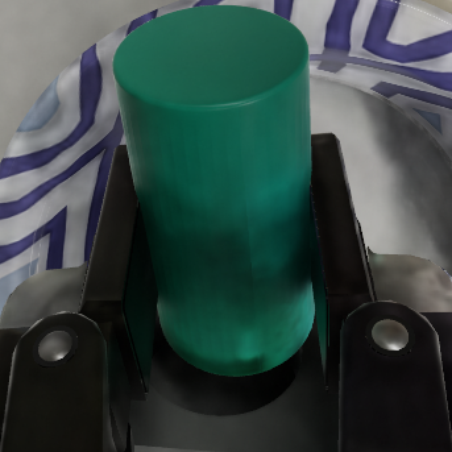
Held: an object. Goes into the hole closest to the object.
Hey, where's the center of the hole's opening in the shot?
(219, 342)
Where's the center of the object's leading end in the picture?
(236, 307)
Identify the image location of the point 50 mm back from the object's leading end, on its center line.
(217, 97)
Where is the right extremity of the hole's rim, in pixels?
(302, 344)
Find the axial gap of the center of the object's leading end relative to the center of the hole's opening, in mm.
9.6 mm
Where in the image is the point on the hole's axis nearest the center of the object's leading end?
(219, 306)
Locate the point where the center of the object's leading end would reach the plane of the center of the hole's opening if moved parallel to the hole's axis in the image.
(235, 343)
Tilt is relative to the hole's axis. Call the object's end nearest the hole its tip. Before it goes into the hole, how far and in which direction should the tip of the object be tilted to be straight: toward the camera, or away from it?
6.1° toward the camera
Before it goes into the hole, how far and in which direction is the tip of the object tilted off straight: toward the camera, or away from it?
6.1° away from the camera
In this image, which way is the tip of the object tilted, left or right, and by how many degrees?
Right, 4.1 degrees
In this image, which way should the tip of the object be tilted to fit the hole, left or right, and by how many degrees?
Left, 4.1 degrees
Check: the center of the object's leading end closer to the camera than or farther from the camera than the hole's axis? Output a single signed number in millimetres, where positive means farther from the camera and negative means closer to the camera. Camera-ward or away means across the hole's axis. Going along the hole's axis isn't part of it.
-0.1
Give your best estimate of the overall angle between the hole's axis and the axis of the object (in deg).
7.4°
